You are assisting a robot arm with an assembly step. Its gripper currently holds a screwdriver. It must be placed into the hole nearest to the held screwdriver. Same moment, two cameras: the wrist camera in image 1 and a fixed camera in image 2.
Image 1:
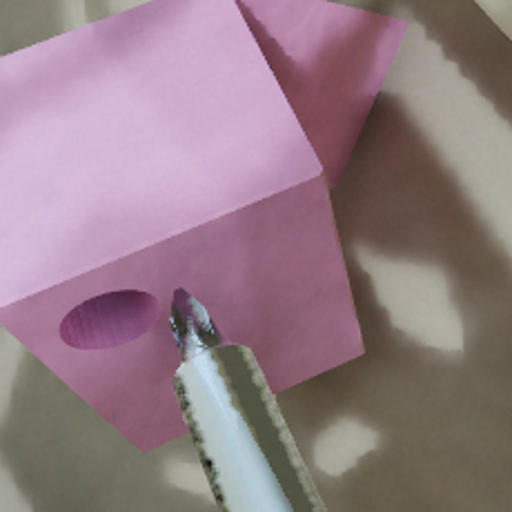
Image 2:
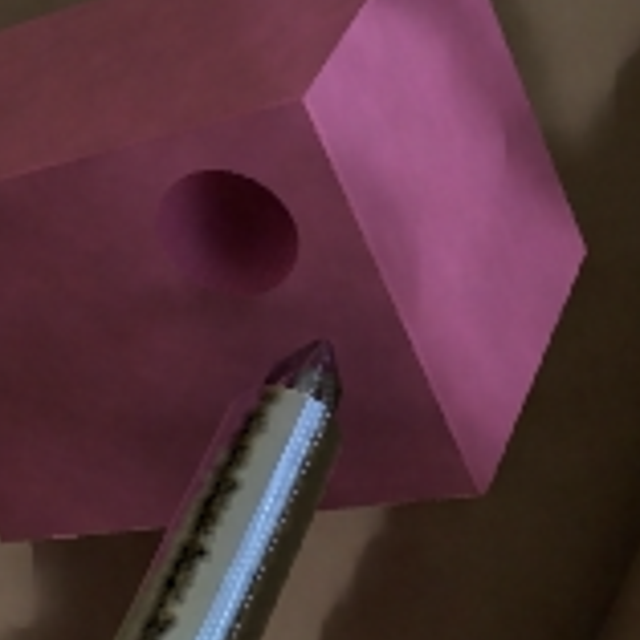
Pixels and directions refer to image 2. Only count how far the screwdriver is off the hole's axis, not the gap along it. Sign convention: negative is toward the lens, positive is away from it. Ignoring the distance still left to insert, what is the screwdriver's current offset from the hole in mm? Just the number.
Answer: 2

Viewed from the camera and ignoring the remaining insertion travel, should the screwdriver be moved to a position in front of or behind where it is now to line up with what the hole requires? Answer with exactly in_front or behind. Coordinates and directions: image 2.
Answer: in_front

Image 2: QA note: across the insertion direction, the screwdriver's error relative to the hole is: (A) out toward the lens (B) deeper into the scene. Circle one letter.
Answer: B

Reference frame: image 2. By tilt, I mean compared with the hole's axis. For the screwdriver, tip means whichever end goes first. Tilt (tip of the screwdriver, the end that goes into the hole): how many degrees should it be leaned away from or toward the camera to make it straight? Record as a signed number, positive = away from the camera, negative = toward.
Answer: 2°

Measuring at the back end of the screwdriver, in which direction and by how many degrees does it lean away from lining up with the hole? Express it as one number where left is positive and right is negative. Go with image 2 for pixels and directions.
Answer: -3°

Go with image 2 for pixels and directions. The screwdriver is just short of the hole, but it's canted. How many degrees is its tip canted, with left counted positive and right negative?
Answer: +3°

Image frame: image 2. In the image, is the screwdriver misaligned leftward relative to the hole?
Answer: No

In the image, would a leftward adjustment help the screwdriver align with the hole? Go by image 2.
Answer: Yes
